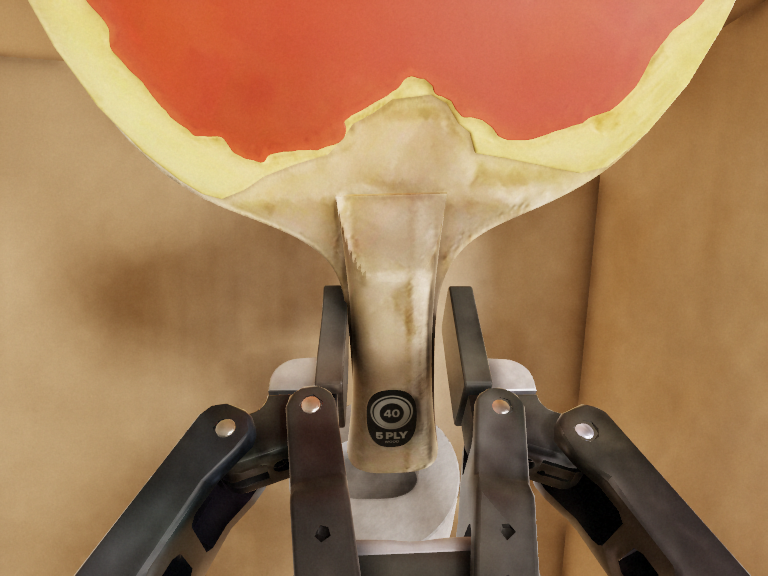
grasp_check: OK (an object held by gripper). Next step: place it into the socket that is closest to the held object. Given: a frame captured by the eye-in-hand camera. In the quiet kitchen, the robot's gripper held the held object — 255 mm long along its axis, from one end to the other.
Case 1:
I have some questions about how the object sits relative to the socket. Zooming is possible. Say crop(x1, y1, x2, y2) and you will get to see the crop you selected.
crop(150, 120, 590, 560)
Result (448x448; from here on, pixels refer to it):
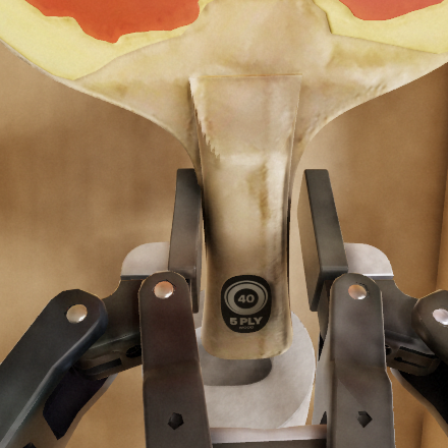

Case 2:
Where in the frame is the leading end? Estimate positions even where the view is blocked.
(246, 333)

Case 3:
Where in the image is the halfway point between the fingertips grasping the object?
(251, 190)

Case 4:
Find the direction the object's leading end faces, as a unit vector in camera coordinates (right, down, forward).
[-0.01, 0.83, 0.55]

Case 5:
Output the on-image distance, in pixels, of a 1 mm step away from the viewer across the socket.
2.4

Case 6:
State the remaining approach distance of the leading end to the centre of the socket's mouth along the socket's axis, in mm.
14.5 mm

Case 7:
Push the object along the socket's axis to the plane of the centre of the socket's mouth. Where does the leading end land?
(246, 355)

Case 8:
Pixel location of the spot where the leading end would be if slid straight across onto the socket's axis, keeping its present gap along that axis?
(228, 332)

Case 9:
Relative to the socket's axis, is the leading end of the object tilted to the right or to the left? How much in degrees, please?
1 degree left

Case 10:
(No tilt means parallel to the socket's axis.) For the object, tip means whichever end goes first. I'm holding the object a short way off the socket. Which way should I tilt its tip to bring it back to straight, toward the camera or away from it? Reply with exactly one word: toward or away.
away

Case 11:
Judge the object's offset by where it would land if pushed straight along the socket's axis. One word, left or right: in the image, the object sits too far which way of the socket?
right

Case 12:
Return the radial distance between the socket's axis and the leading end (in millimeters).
6.9

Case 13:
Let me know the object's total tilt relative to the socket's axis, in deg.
5
